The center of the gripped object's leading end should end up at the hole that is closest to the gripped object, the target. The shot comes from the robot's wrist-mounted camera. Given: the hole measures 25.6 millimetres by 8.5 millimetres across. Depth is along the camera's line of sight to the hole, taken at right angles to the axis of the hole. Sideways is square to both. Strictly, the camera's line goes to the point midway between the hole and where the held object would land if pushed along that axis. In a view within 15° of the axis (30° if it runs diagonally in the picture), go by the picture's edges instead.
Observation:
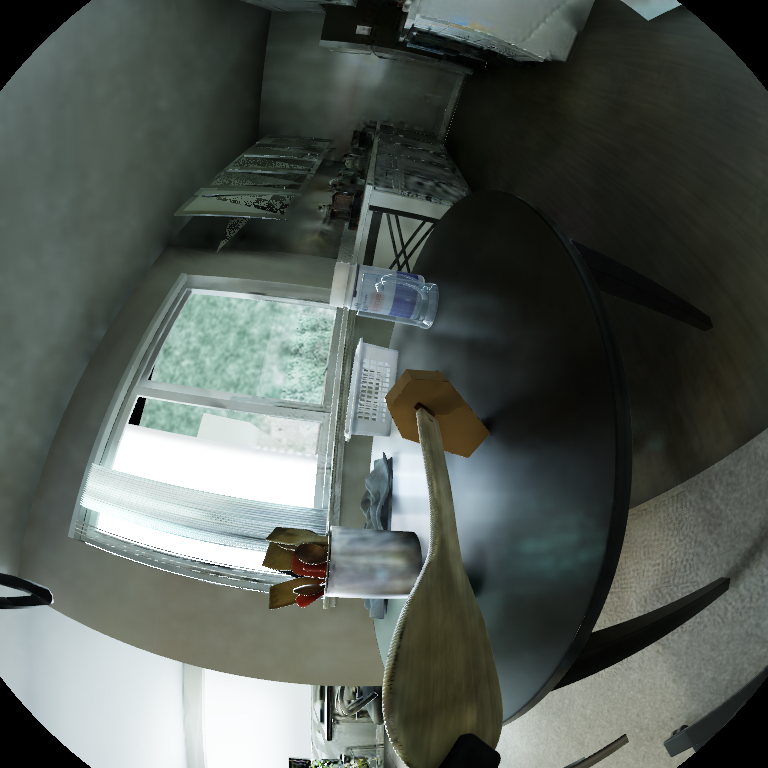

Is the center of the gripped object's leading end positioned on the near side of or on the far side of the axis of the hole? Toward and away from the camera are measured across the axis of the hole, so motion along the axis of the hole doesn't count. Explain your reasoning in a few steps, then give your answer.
Leading end at [427, 415], hole at [425, 410]
Gap along the axis ≈ 8.1 mm
Pushed straight in, it lands at [425, 412]
Its miss has a component of 1.6 px to the far side
Scale that way ≈ 0.84 px/mm
Offset = 1.6 / 0.84 = 1.9 mm
Answer: Far side

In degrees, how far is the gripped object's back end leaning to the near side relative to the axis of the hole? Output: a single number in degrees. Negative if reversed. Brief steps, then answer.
Leading end at [427, 415]
50 mm back along its center line: [429, 438]
If it were straight, that would be at [439, 441]
The difference has a component of 6.1 px to the near side
At about 0.93 px/mm, that's 6.1 / 0.93 = 6.6 mm
Its back end leans asin(6.6 / 50) = 8° that way, so its leading end points to the far side
Answer: 8

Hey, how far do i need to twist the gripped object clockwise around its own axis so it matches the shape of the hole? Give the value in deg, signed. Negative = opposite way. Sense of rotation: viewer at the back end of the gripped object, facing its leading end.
-2
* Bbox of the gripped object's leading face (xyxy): [417, 408, 436, 423]
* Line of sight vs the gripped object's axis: 24°
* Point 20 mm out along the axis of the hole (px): [429, 419]
